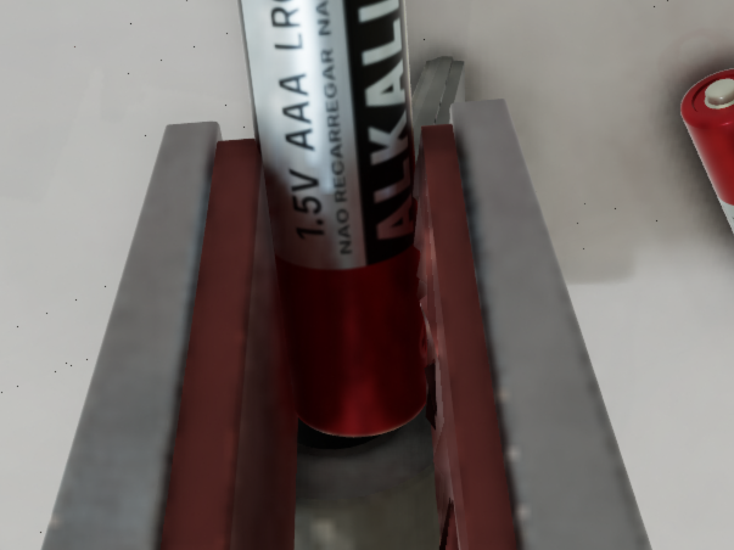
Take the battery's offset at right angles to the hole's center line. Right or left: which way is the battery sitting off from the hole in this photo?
right

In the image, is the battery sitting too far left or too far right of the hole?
Right

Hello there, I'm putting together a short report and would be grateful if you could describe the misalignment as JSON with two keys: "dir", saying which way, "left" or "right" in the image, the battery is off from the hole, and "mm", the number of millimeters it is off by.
{"dir": "right", "mm": 2}

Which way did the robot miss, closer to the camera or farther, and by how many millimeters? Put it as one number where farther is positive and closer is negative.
-5 mm

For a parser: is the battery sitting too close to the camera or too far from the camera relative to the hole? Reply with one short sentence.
It is too close to the camera.

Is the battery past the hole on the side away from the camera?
No

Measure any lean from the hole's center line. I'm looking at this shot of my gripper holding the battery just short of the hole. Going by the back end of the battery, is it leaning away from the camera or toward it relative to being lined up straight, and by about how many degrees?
Away from the camera, 10°

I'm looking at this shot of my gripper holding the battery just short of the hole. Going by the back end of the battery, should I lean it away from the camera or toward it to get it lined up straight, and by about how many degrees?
Toward the camera, 10°
